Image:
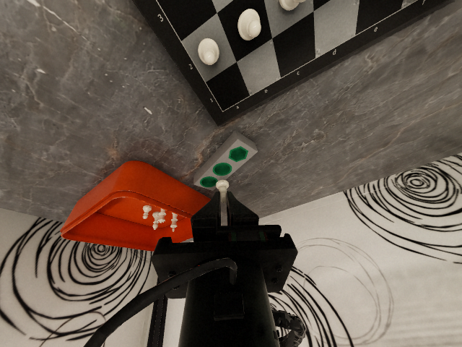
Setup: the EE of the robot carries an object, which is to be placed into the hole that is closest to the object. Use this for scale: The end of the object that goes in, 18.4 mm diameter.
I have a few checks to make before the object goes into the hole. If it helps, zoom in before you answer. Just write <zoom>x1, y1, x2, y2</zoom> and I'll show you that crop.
<zoom>160, 130, 260, 230</zoom>
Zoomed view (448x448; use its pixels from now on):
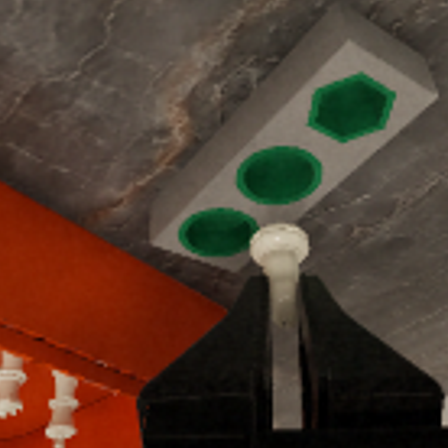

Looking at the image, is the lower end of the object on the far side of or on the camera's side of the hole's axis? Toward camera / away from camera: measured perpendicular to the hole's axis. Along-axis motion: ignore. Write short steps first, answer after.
Leading end at (278, 238), hole at (279, 177)
Gap along the axis ≈ 21.5 mm
Pushed straight in, it lands at (272, 187)
Its miss has a component of 10.0 px away from the camera
Scale that way ≈ 1.96 px/mm
Offset = 10.0 / 1.96 = 5.1 mm
Answer: Far side

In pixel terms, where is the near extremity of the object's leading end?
(276, 222)

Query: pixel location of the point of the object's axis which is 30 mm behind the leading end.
(286, 322)

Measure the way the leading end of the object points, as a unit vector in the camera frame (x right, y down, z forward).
[-0.11, -0.77, 0.63]

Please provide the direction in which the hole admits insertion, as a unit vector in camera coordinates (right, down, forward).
[-0.13, -0.76, 0.64]

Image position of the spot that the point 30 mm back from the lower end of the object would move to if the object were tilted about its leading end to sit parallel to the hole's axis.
(288, 320)
